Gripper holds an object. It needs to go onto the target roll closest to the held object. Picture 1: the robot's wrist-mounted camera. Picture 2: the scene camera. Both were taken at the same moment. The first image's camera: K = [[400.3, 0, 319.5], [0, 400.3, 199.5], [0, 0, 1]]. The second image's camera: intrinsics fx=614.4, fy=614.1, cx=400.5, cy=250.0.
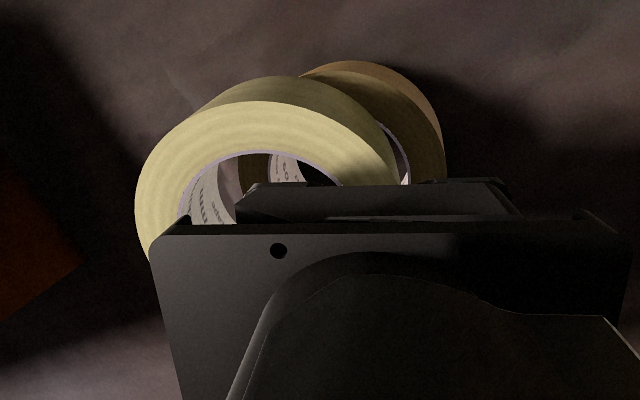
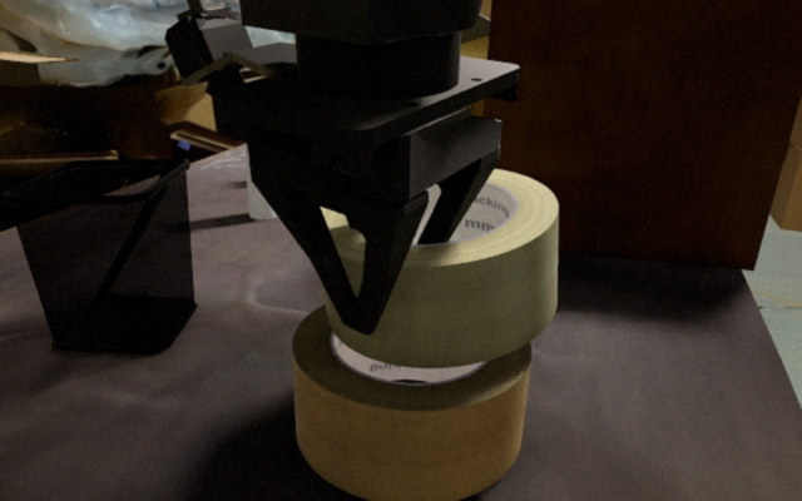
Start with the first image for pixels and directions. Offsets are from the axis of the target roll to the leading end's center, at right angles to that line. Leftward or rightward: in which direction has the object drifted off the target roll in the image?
Leftward
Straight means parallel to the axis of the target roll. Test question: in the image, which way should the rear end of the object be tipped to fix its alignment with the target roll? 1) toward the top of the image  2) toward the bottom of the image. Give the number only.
1
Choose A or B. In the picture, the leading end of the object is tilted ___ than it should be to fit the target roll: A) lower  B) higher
B
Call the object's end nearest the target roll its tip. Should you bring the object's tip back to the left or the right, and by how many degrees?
The right, 8.5°
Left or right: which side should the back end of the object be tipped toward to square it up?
Left
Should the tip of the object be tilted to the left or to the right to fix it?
The tip should be tilted to the right.
